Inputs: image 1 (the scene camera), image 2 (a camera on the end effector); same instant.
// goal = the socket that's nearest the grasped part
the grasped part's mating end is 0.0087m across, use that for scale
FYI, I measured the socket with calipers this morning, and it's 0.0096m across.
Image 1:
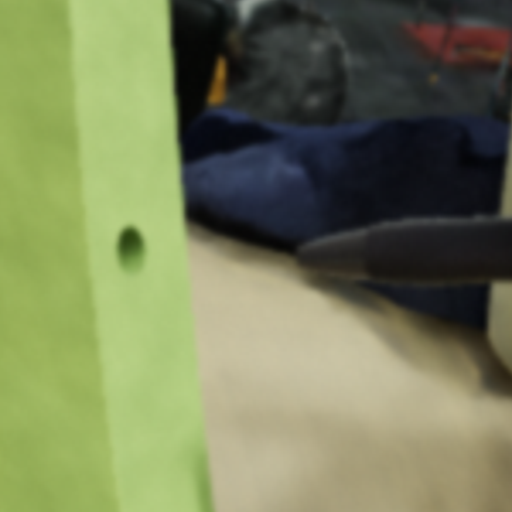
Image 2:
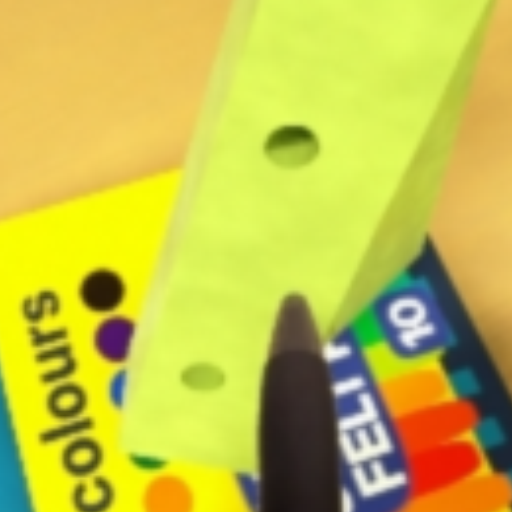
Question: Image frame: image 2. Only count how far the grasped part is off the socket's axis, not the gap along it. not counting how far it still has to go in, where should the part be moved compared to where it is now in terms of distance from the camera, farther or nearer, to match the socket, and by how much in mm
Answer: nearer, 3 mm

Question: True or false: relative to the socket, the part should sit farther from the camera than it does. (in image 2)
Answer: False

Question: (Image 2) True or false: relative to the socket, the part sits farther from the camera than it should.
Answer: True
